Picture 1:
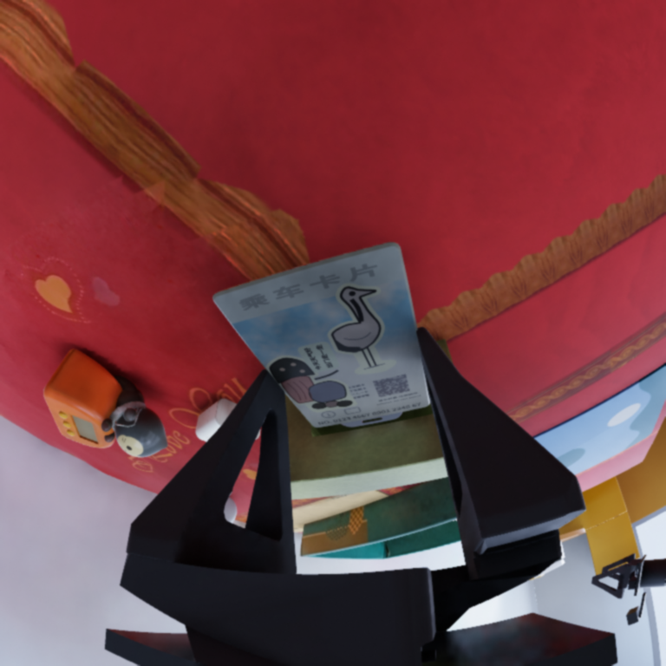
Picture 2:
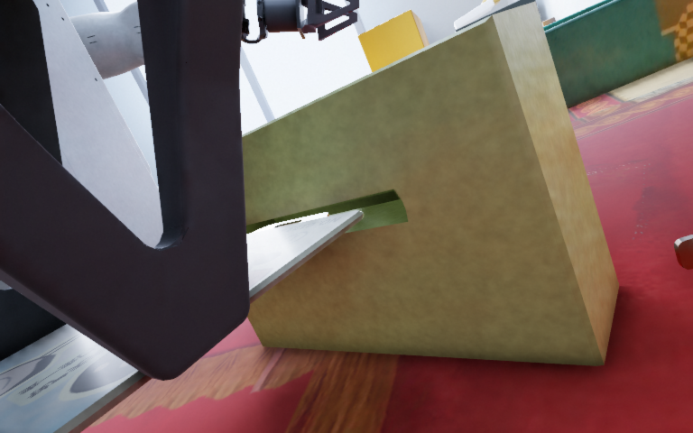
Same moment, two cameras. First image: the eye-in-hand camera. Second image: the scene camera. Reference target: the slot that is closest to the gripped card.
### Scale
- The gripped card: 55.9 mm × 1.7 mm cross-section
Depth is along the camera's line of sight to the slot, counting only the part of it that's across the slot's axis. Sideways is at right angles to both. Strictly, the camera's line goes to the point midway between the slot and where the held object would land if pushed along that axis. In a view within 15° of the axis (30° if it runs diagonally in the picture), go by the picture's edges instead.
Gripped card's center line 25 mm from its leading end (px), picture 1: (361, 397)
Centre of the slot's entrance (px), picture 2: (303, 226)
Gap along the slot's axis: 0.3 mm
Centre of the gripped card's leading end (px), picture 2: (296, 219)
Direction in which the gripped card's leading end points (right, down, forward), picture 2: [0.56, -0.40, 0.73]

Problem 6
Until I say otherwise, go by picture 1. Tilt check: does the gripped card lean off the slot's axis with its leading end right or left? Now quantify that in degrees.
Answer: 1° right

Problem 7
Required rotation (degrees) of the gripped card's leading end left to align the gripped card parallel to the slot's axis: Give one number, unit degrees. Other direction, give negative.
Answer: +1
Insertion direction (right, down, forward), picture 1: [0.30, 0.66, 0.69]
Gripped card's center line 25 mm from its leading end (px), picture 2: (221, 266)
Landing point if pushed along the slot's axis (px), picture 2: (297, 219)
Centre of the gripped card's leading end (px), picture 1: (373, 422)

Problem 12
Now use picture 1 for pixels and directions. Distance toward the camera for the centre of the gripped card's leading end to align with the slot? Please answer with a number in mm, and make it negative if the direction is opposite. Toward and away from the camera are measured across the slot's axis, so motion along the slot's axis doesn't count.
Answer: -2.4
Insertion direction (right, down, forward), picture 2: [0.55, -0.43, 0.72]
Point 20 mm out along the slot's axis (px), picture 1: (361, 398)
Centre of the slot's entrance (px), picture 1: (371, 419)
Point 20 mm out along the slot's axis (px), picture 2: (247, 266)
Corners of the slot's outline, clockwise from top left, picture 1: (311, 423), (432, 399), (436, 413), (310, 437)
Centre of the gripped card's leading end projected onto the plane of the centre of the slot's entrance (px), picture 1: (373, 423)

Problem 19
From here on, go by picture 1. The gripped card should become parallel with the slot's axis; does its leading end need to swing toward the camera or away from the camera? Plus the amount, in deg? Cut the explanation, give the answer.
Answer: 2° toward

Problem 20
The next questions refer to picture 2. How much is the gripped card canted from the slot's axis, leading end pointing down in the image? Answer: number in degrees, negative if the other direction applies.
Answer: +2

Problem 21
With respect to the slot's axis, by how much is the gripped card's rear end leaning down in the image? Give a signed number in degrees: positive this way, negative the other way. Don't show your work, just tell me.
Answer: -2

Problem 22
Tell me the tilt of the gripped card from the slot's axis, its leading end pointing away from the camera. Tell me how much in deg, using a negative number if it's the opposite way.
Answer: +1

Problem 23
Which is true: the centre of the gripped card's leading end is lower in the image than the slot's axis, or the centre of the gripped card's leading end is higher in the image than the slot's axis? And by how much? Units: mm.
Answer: 2.4 mm higher

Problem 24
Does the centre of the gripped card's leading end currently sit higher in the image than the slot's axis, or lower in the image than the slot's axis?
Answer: Higher
